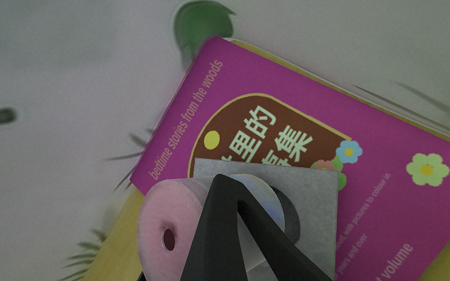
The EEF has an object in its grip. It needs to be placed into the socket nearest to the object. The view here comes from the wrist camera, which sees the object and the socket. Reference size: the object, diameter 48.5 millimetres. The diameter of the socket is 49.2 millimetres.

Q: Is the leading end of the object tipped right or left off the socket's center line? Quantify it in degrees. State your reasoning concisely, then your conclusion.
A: Leading end at (246, 215)
50 mm back along its center line: (178, 236)
If it were straight, that would be at (205, 237)
The difference has a component of 29.5 px left
At about 2.2 px/mm, that's 29.5 / 2.2 = 13.4 mm
Its tail end leans asin(13.4 / 50) = 16° that way, so its leading end points right
=> 16° right

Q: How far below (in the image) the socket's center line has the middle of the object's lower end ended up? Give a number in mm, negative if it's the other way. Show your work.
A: Leading end at (246, 215), socket at (258, 223)
Gap along the axis ≈ 11.7 mm
Pushed straight in, it lands at (252, 212)
Its miss has a component of 10.3 px up in the image
Scale that way ≈ 1.66 px/mm
Offset = 10.3 / 1.66 = 6.2 mm
=> -6.2

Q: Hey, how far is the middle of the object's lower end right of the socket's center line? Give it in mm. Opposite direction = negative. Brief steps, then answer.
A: Leading end at (246, 215), socket at (258, 223)
Gap along the axis ≈ 11.7 mm
Pushed straight in, it lands at (252, 212)
Its miss has a component of 6.2 px left
Scale that way ≈ 1.55 px/mm
Offset = 6.2 / 1.55 = 4.0 mm
=> -4.0
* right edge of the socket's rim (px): (300, 227)
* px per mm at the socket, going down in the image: 1.7
